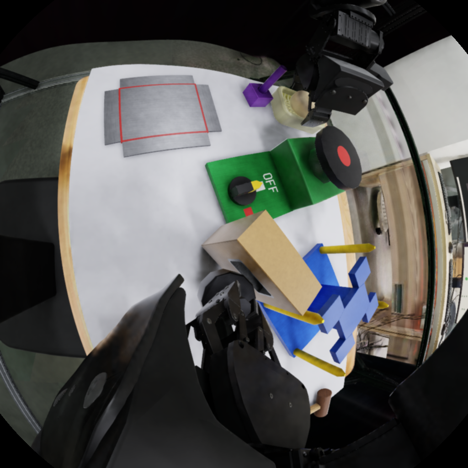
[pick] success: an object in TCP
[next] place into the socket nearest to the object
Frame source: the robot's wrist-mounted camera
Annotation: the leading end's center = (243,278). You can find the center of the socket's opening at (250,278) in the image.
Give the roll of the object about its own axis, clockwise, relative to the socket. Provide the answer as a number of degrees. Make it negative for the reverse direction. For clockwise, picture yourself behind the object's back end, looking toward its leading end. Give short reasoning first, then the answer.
Across its leading end, its midline runs from (237,271) to (249,284)
Matched to the socket, that would run from (238,271) to (249,284)
So it's rolled about 2° counterclockwise
Final answer: -2
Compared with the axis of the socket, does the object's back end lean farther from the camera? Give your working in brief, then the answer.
If it were straight, the object would be seen about 76° from end-on
It's seen about 82° from end-on
Its back end leans 82 - 76 = 6° farther from the camera, so its leading end points closer to the camera
Final answer: yes
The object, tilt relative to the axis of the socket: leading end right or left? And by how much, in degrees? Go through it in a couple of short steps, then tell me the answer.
Leading end at (243,278)
10 mm back along its center line: (237,284)
If it were straight, that would be at (238,284)
The difference has a component of 0.3 px left
At about 0.9 px/mm, that's 0.3 / 0.9 = 0.3 mm
Its back end leans asin(0.3 / 10) = 2° that way, so its leading end points right
Final answer: right, 2°
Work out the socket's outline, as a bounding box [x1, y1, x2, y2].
[229, 261, 272, 296]
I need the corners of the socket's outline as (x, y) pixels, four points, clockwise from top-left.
(229,261), (241,261), (272,296), (258,292)
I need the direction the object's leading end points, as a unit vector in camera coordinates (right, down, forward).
[0.68, -0.68, 0.27]
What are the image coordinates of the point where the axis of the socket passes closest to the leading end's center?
(248,281)
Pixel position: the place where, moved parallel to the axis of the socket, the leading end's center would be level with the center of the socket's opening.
(246,275)
